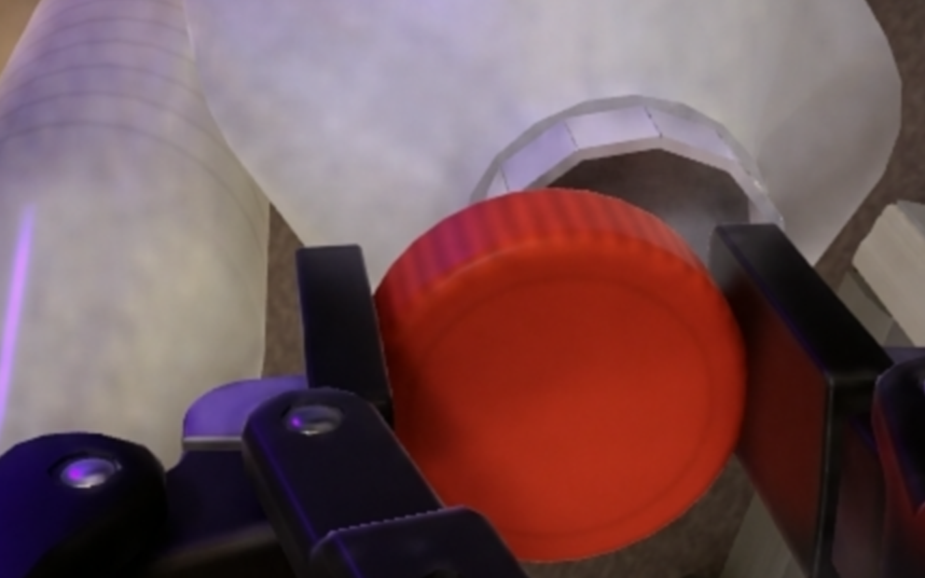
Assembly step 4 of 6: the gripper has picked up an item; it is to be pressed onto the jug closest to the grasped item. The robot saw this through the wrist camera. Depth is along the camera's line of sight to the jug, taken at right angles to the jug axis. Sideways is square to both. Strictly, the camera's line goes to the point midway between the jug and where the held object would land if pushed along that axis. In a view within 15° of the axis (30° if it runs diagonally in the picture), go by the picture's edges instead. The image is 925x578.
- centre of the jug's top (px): [632, 278]
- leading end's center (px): [537, 347]
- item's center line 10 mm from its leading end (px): [554, 396]
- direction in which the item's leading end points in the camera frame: [0.00, -0.40, 0.92]
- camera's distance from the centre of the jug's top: 17.3 cm
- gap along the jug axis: 5 mm
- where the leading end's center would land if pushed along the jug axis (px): [530, 327]

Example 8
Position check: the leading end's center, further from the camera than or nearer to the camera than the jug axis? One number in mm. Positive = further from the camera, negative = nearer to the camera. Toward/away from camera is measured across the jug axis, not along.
2

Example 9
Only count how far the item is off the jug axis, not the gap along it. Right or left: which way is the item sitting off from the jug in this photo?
left

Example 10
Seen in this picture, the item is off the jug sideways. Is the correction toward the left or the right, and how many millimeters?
Toward the right, 12 mm
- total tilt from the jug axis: 2 deg
